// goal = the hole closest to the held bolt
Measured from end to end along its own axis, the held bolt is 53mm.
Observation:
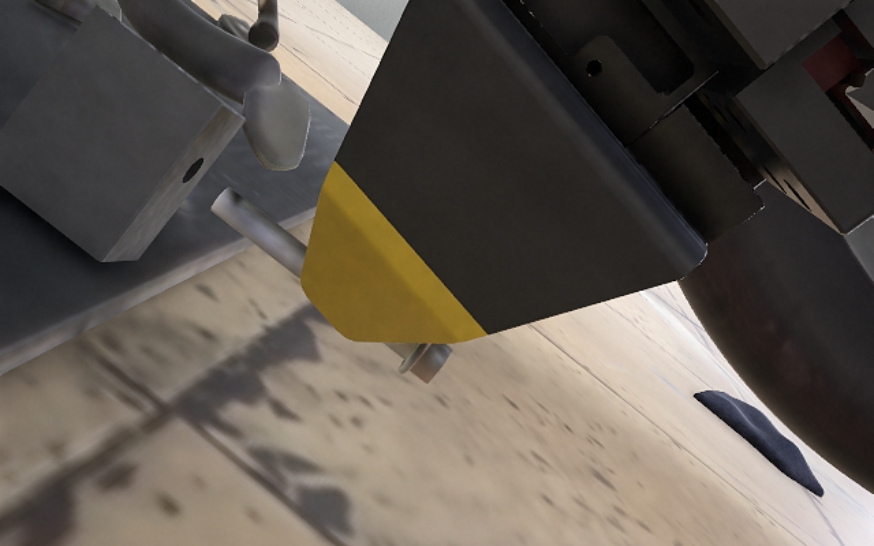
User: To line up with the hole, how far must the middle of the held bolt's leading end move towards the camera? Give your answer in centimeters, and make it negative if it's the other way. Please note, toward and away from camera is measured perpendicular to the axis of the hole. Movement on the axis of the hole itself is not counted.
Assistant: -0.77
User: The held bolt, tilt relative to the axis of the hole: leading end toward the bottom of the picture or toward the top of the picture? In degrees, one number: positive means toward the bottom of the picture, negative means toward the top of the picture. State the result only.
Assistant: 0.3
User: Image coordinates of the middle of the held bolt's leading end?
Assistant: [220, 198]
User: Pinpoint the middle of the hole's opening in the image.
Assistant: [193, 170]
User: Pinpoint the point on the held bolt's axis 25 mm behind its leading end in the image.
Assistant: [324, 279]
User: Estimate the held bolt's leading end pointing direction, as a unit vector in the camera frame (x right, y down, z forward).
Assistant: [-0.79, -0.61, -0.04]
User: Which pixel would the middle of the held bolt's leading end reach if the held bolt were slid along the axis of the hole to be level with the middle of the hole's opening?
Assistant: [181, 168]
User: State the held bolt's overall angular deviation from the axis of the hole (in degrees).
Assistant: 0.8
